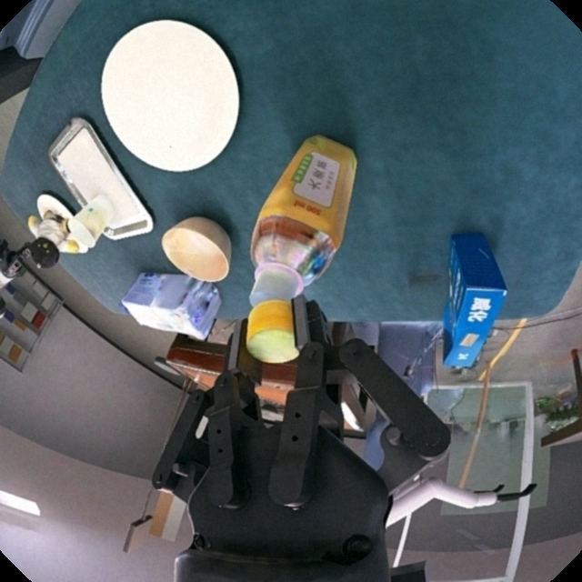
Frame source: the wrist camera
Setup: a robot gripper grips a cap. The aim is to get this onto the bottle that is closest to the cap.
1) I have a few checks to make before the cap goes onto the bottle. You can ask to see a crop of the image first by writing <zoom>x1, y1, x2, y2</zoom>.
<zoom>220, 250, 350, 380</zoom>
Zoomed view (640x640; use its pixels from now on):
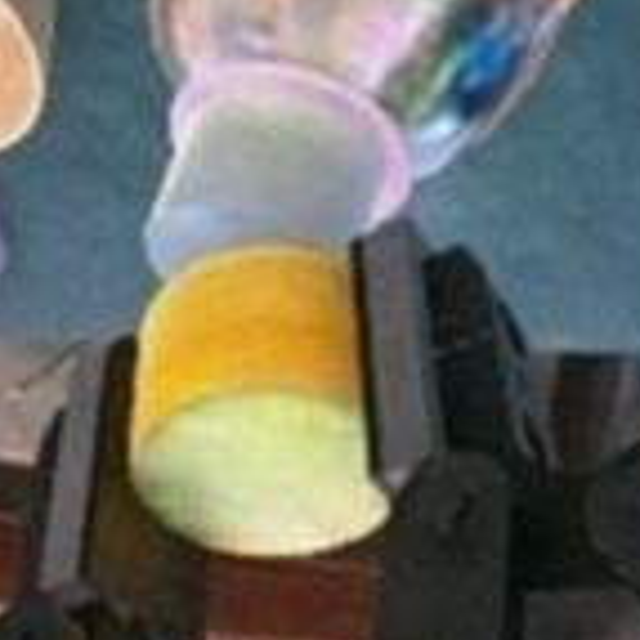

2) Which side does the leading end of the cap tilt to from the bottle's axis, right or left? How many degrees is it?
left, 13°

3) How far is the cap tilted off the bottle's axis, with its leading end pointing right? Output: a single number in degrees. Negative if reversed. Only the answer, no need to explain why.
-13

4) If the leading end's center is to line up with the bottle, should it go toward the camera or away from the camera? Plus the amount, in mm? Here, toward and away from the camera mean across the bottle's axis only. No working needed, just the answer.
away, 4 mm

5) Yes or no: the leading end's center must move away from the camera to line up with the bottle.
yes

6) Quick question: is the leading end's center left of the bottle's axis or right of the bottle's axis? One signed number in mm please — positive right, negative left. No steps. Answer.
6

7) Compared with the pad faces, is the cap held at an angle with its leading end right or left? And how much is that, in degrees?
right, 1°

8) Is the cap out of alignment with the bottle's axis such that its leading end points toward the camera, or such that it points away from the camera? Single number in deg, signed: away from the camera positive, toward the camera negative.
18

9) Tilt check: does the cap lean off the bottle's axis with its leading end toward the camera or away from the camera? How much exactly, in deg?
away, 18°

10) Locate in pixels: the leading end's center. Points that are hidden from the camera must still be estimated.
[274, 343]

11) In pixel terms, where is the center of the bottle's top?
[243, 272]

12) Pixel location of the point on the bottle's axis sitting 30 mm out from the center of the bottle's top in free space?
[169, 481]

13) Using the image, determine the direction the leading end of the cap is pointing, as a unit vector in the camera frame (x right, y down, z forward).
[-0.04, -0.64, 0.76]

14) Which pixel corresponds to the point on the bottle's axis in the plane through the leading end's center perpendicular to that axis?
[219, 340]

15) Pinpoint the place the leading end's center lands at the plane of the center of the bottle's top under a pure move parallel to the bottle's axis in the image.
[297, 273]
